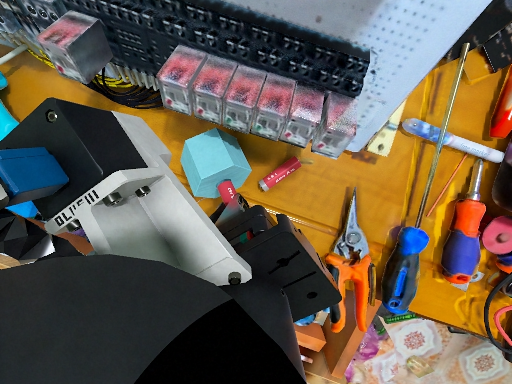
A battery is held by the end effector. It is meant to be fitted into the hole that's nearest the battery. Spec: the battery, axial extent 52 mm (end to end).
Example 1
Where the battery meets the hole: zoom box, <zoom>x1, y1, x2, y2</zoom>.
<zoom>170, 150, 270, 250</zoom>
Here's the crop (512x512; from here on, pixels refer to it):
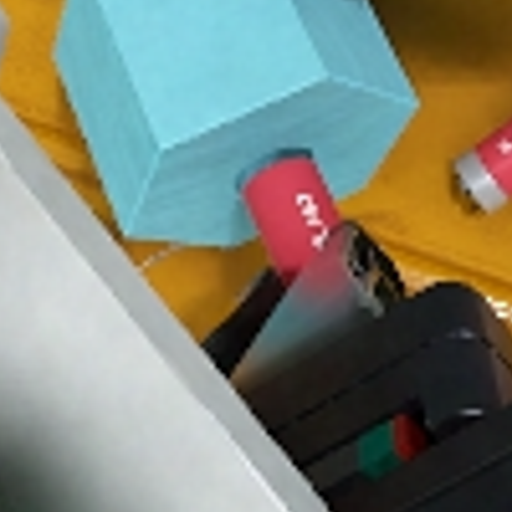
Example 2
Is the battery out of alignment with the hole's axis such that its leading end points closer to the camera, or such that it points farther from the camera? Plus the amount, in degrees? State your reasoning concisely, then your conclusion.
If it were straight, the battery would be seen about 65° from end-on
It's seen about 67° from end-on
Its back end leans 67 - 65 = 2° farther from the camera, so its leading end points closer to the camera
=> Closer, 2°
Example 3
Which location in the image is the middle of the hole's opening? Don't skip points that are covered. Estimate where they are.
[274, 171]
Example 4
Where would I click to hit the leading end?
[277, 175]
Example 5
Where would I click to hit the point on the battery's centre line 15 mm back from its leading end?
[310, 247]
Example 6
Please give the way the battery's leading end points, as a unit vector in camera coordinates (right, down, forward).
[-0.43, -0.85, 0.31]
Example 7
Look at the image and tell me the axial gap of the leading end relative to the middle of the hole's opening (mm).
5.3 mm
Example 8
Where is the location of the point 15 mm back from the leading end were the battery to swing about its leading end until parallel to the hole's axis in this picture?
[309, 247]
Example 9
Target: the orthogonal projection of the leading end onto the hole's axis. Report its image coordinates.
[285, 195]
